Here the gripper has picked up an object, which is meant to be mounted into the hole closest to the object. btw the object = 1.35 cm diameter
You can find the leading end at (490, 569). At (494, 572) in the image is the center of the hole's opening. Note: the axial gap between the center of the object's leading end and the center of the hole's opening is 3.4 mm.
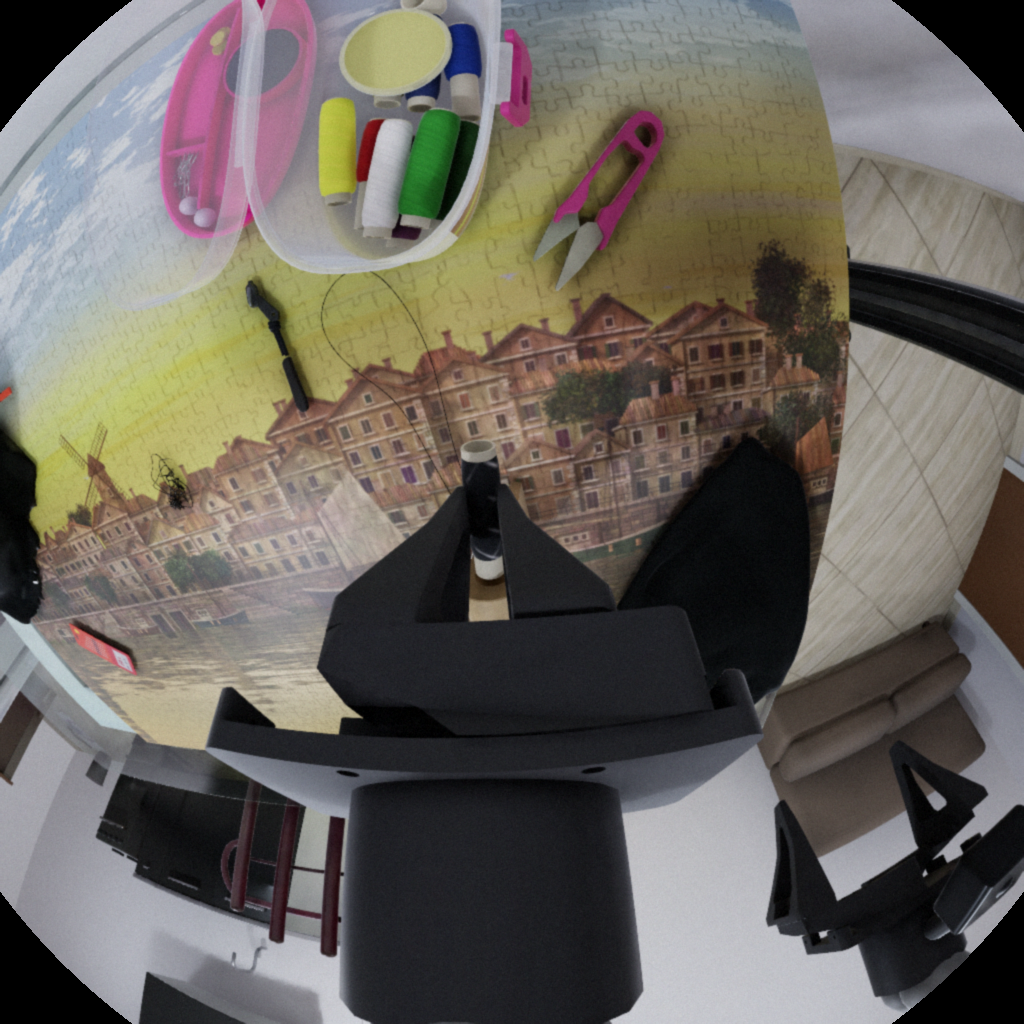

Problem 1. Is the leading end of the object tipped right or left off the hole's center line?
Left

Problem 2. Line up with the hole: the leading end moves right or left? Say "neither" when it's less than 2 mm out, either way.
neither

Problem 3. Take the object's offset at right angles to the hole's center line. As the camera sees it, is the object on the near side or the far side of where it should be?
the near side

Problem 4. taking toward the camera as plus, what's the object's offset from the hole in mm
+2 mm
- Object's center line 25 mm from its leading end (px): (485, 516)
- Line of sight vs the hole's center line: 51°
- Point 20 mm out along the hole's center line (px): (481, 532)
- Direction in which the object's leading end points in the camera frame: [0.05, 0.85, 0.53]
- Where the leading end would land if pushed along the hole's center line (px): (492, 576)
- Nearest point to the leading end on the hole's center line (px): (492, 566)
